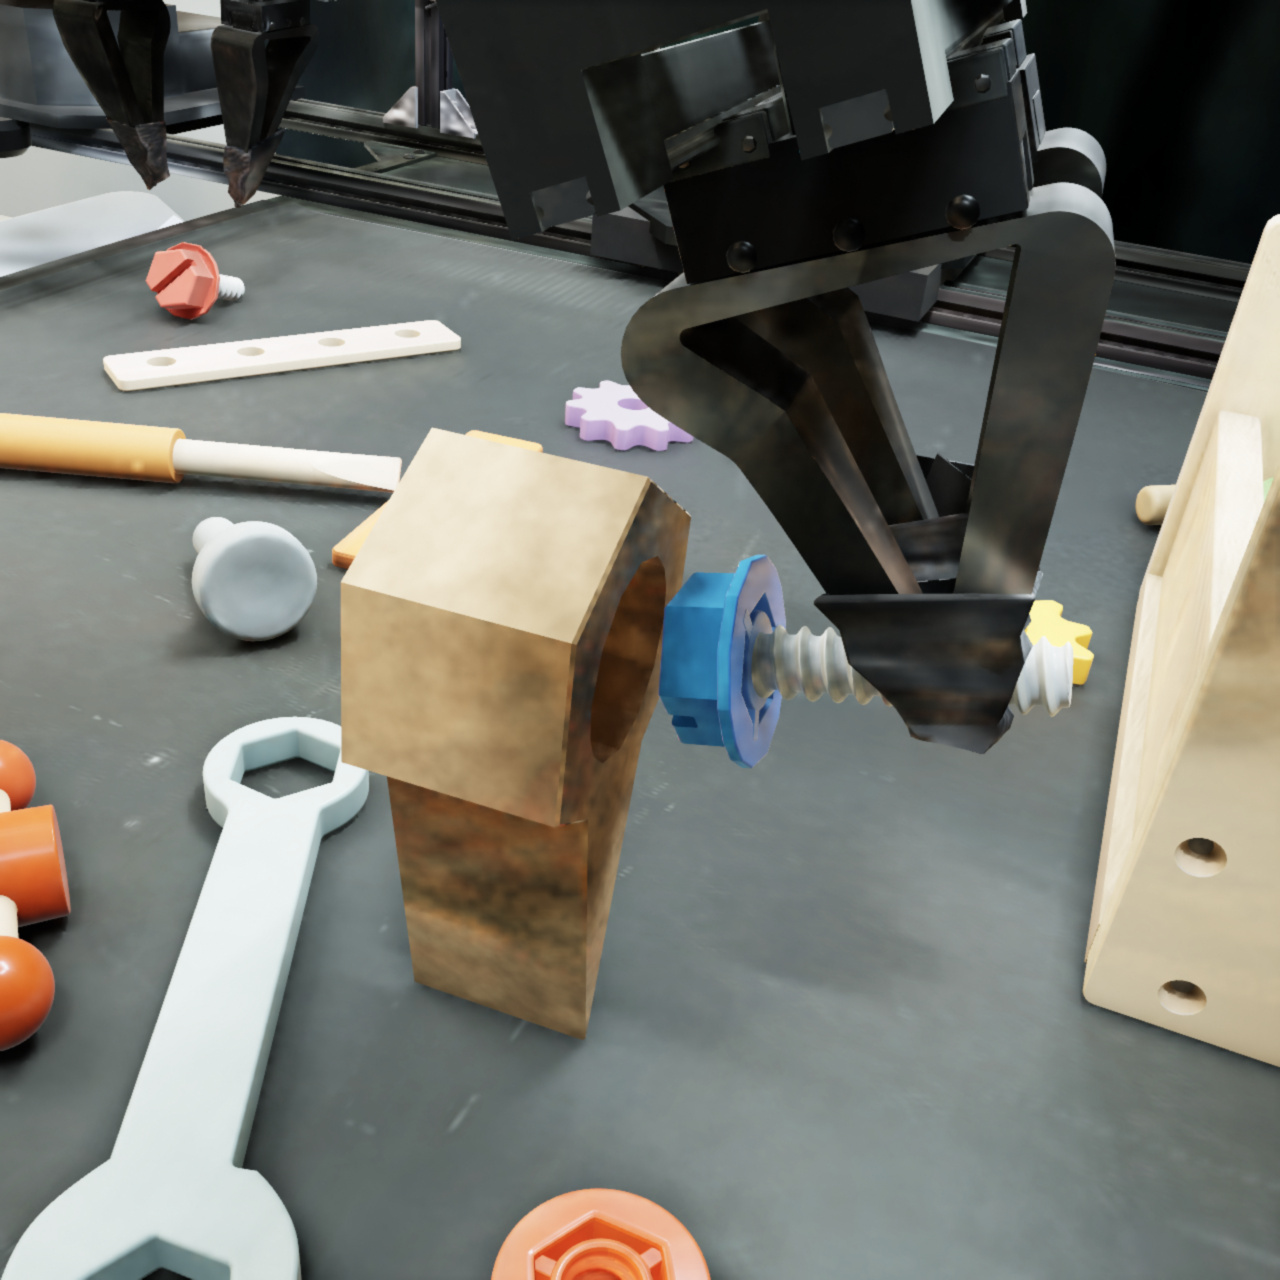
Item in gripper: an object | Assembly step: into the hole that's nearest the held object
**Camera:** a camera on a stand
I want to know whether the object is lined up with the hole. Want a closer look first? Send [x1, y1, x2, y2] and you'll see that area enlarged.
[440, 330, 1140, 1030]
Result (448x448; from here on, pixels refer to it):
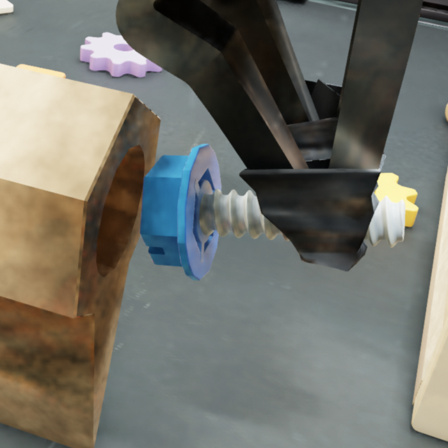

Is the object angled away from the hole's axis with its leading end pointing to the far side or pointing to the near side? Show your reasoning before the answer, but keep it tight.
If it were straight, the object would be seen about 78° from end-on
It's seen about 71° from end-on
Its tail end leans 78 - 71 = 7° to the near side, so its leading end points to the far side
So: Far side

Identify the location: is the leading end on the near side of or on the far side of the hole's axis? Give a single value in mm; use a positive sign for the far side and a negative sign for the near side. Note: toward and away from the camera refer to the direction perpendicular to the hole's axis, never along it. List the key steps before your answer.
Leading end at (156, 209), hole at (121, 210)
Gap along the axis ≈ 9.1 mm
Pushed straight in, it lands at (122, 200)
Its miss has a component of 1.4 px to the near side
Scale that way ≈ 0.97 px/mm
Offset = 1.4 / 0.97 = 1.4 mm
So: -1.4

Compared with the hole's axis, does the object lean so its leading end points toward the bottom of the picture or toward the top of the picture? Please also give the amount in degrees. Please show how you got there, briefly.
Leading end at (156, 209)
50 mm back along its center line: (358, 220)
If it were straight, that would be at (352, 261)
The difference has a component of 40.3 px toward the top of the picture
At about 4.21 px/mm, that's 40.3 / 4.21 = 9.6 mm
Its tail end leans asin(9.6 / 50) = 11° that way, so its leading end points toward the bottom of the picture
So: 11° down

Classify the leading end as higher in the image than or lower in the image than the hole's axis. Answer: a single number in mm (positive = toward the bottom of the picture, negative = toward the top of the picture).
-2.6
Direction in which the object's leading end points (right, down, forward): [-0.93, -0.05, 0.35]
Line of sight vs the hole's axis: 76°
